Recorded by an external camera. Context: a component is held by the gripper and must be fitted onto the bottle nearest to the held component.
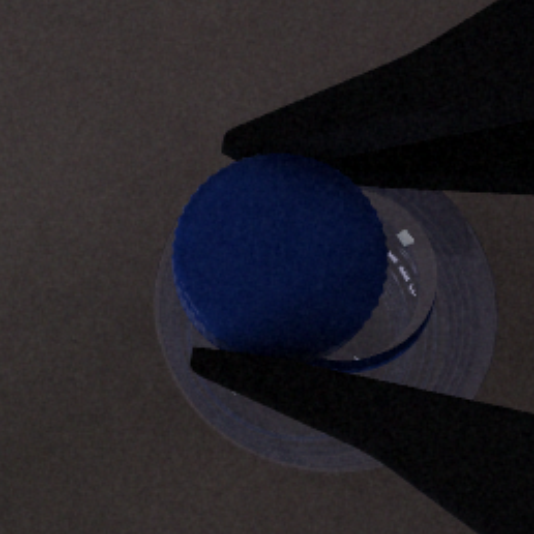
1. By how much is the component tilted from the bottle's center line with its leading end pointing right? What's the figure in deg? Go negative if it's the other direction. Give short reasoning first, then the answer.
Leading end at (274,265)
10 mm back along its center line: (277,255)
If it were straight, that would be at (276,256)
The difference has a component of 0.9 px right
At about 7.51 px/mm, that's 0.9 / 7.51 = 0.1 mm
Its back end leans asin(0.1 / 10) = 1° that way, so its leading end points left
Answer: -1
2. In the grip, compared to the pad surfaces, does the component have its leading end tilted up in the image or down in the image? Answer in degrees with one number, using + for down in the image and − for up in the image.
+1
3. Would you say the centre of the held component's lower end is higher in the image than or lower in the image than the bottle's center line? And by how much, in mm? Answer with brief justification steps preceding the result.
Leading end at (274,265), bottle at (345,271)
Gap along the axis ≈ 4.6 mm
Pushed straight on, it lands at (272,269)
Its miss has a component of 3.9 px up in the image
Scale that way ≈ 6.59 px/mm
Offset = 3.9 / 6.59 = 0.6 mm
Answer: Higher, 0.6 mm
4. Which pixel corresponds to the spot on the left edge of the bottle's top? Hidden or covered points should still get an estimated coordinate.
(257,273)
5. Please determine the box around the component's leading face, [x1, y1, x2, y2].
[173, 168, 379, 367]
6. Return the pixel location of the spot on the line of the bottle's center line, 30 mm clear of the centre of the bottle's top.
(372,240)
